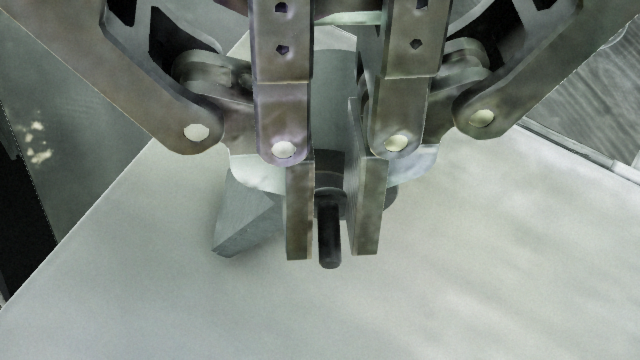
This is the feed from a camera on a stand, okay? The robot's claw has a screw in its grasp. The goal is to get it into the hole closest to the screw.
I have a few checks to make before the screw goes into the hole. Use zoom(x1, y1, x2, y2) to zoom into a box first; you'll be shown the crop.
zoom(190, 50, 430, 290)
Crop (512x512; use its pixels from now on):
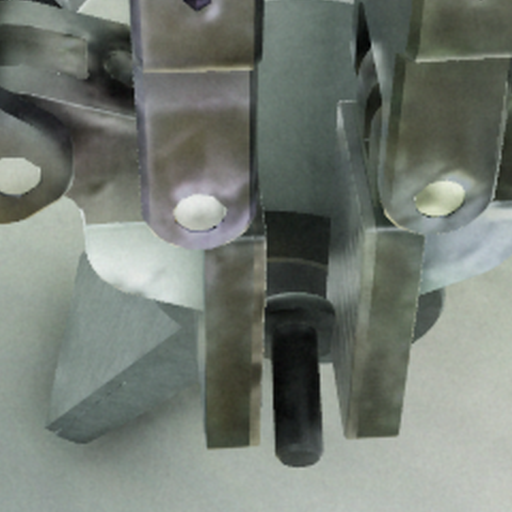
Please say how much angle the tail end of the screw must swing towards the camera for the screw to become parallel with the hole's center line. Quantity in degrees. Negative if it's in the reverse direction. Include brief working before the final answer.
If it were straight, the screw would be seen about 60° from end-on
It's seen about 60° from end-on
Its tail end leans 60 - 60 = 0°
Final answer: 0
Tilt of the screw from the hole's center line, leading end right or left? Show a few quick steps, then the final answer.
Leading end at (292, 305)
20 mm back along its center line: (300, 447)
If it were straight, that would be at (274, 447)
The difference has a component of 25.2 px right
At about 8.19 px/mm, that's 25.2 / 8.19 = 3.1 mm
Its tail end leans asin(3.1 / 20) = 9° that way, so its leading end points left
Final answer: Left
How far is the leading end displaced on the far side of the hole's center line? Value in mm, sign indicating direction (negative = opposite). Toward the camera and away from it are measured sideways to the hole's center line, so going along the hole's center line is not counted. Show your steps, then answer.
Leading end at (292, 305), hole at (292, 292)
Gap along the axis ≈ 8.1 mm
Pushed straight in, it lands at (299, 252)
Its miss has a component of 41.3 px closer to the camera
Scale that way ≈ 3.82 px/mm
Offset = 41.3 / 3.82 = 10.8 mm
Final answer: -10.8
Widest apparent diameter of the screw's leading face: 89 px
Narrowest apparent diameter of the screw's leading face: 44 px
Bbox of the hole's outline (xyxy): [233, 261, 351, 322]
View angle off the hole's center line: 60°
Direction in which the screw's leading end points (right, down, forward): [-0.04, -0.86, 0.51]
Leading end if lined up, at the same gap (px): (285, 345)
